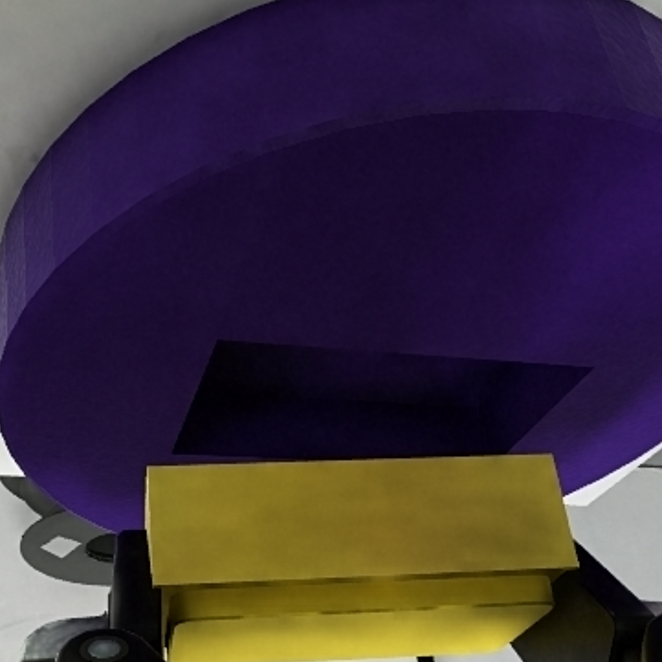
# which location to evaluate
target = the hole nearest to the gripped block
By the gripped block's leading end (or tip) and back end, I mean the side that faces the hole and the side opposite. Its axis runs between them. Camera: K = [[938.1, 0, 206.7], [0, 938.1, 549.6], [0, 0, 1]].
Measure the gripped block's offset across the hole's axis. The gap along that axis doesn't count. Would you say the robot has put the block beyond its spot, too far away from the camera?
No

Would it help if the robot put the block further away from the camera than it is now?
Yes

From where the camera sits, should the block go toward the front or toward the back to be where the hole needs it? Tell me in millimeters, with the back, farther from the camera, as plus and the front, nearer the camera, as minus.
+2.9 mm

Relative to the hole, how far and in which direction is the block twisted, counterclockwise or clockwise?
It's twisted 10° counterclockwise.

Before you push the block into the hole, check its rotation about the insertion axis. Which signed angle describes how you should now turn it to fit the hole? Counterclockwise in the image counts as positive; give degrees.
-10°

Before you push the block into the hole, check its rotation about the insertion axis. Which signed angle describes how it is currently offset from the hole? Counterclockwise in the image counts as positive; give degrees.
+10°

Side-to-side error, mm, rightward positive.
-9.6 mm
